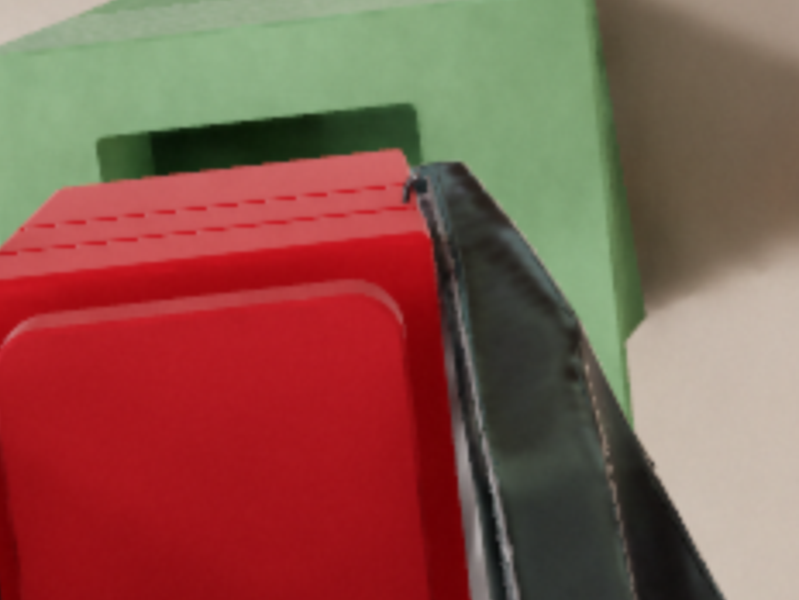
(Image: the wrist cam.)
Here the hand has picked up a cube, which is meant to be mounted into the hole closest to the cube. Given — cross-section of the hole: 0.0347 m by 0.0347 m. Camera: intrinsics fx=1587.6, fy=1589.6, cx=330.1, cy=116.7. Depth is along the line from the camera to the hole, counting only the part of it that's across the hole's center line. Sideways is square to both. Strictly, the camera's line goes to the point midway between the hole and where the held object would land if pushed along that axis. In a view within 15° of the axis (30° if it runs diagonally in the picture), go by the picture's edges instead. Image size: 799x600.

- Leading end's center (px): x=249, y=340
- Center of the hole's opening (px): x=274, y=277
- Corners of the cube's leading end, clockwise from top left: x=52, y=188, x=404, y=148, x=441, y=488, x=99, y=526
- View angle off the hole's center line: 17°
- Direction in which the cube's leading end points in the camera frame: [0.00, -0.12, 0.99]
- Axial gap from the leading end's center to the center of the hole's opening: 26.8 mm
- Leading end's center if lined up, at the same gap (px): x=236, y=354
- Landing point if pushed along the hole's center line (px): x=285, y=265
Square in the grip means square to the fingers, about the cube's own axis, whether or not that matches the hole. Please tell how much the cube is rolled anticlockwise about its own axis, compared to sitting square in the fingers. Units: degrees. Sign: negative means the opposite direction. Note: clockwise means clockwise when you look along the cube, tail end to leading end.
0
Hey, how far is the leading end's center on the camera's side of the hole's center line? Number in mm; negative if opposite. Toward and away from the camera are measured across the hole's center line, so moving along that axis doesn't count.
1.8
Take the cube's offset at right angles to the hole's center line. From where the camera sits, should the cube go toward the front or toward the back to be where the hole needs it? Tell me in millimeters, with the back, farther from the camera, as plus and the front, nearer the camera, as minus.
+1.8 mm
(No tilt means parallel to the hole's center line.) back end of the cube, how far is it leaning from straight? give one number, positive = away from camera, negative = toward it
-4°
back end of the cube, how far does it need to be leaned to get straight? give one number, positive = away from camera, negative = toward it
+4°
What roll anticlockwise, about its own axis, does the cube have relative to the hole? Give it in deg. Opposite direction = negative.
-1
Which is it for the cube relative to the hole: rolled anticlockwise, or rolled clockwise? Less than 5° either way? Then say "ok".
ok
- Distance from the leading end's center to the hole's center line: 1.8 mm
